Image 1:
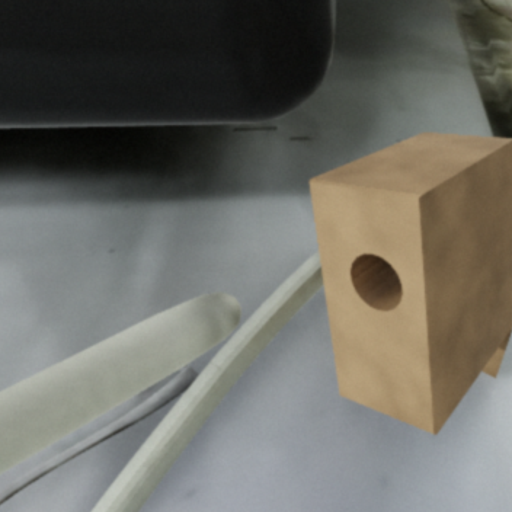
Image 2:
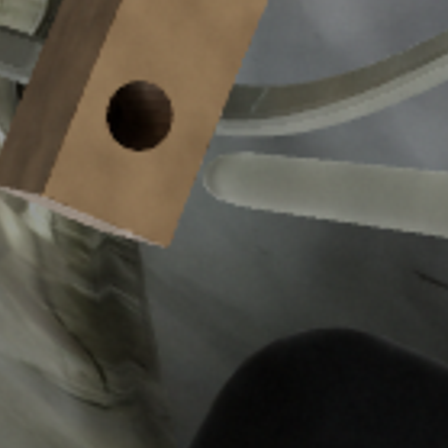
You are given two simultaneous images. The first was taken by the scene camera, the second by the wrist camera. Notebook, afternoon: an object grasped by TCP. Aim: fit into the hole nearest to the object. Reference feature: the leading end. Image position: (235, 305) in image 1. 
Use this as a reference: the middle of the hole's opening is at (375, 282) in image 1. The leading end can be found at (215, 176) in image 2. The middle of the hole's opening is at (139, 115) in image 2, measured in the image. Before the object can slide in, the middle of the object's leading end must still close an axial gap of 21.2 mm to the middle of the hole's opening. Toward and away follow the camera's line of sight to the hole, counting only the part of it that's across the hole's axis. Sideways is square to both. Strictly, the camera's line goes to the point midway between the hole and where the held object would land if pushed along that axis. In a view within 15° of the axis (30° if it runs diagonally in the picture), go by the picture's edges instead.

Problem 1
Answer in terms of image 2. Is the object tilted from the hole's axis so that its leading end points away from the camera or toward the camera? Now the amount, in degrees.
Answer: Toward, 8.6°
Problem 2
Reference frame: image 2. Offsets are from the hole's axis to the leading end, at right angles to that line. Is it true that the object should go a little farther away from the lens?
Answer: No
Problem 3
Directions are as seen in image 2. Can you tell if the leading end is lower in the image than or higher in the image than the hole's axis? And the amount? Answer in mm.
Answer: Lower, 8 mm
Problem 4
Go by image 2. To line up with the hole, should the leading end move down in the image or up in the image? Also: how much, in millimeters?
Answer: Up, 8 mm
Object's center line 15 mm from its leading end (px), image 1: (116, 369)
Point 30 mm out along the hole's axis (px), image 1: (224, 398)
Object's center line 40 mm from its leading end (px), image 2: (377, 196)
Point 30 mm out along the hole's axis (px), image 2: (207, 117)
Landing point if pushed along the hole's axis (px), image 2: (167, 170)
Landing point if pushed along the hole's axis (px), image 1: (338, 243)
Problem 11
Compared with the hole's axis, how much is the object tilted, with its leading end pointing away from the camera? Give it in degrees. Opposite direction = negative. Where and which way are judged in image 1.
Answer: -8.0
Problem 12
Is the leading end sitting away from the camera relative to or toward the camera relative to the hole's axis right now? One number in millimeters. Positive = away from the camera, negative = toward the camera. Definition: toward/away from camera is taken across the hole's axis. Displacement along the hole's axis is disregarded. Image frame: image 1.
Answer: 2
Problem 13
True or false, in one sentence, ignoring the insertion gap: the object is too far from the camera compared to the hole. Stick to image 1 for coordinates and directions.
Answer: True, it is too far from the camera.
